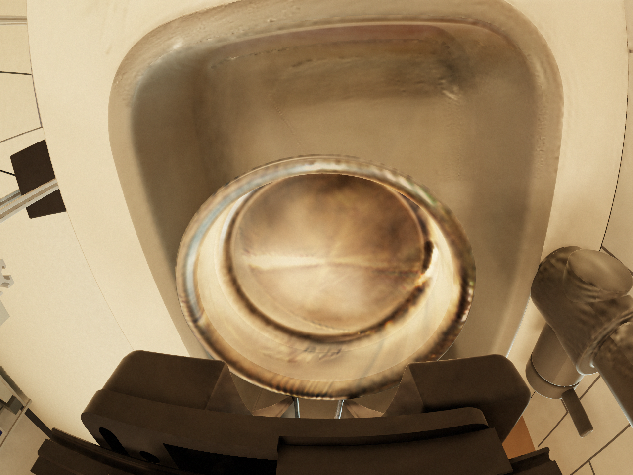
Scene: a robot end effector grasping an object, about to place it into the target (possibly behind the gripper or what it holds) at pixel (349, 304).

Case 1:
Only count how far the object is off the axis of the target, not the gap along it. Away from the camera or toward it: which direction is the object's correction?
Away from the camera.

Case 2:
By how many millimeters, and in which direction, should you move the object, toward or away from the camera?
21 mm away from the camera

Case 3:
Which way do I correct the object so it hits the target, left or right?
right

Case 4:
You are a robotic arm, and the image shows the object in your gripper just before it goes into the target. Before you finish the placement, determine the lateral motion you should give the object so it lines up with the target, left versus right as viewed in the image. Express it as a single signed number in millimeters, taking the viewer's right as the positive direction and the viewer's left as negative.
+10 mm
